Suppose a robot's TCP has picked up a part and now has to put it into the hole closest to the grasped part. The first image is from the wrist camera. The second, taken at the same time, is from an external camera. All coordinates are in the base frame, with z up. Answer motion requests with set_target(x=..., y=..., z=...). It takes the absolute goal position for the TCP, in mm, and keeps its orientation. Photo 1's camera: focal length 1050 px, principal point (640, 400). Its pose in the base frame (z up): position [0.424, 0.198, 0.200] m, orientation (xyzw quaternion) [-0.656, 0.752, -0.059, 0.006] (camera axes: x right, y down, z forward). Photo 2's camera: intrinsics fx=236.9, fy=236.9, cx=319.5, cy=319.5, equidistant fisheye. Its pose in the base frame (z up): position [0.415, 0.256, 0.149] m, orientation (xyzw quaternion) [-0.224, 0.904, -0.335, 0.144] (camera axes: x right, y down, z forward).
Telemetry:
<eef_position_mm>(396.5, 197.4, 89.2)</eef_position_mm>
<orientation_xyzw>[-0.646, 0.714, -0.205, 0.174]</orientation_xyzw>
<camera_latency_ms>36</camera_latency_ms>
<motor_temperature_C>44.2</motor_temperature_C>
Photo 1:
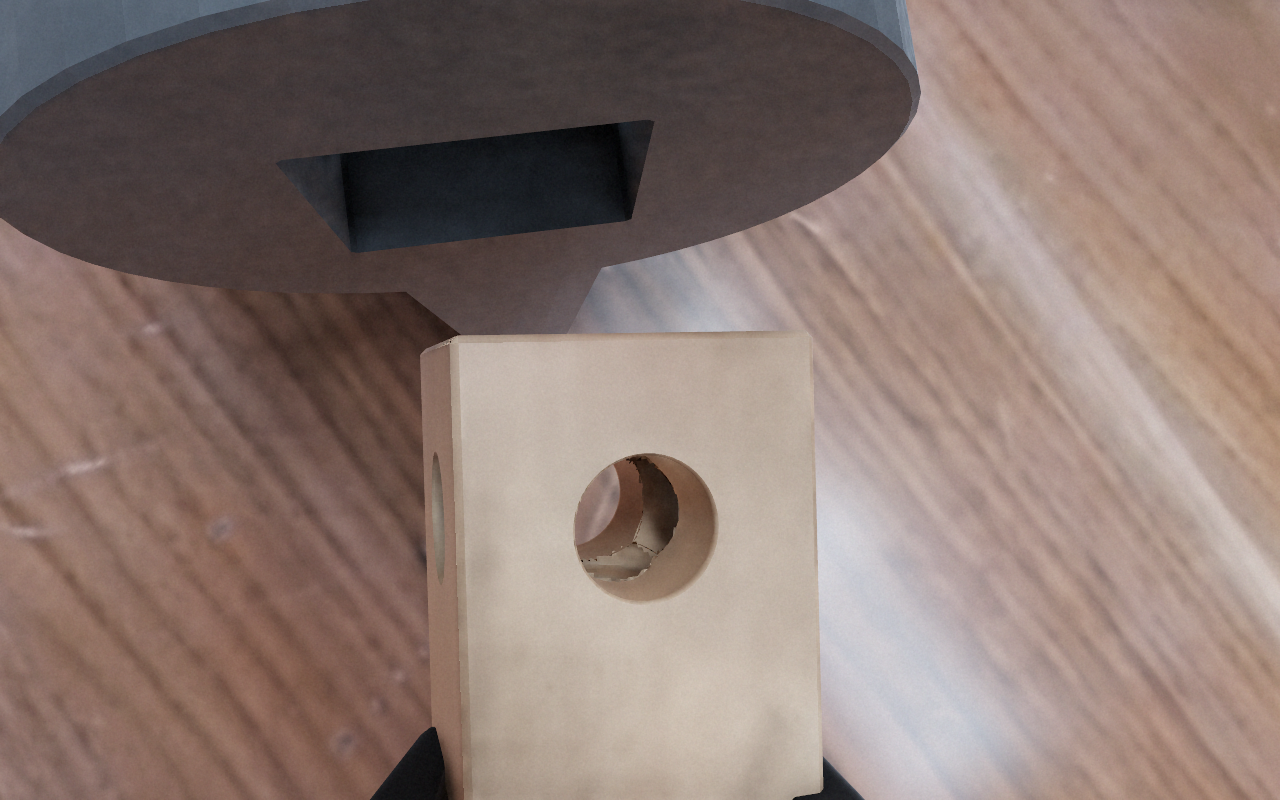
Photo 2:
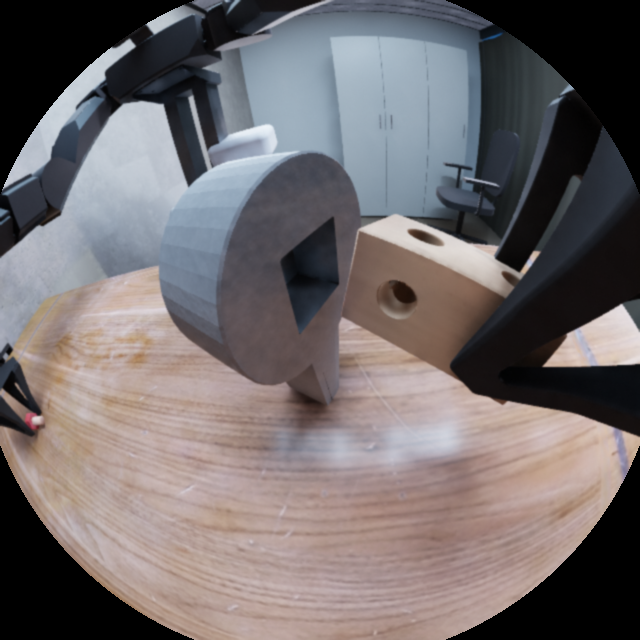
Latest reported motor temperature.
44.2 C
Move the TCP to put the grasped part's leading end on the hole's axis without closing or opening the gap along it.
set_target(x=396.5, y=206.1, z=85.0)
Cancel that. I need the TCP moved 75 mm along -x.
set_target(x=321.5, y=197.4, z=89.2)
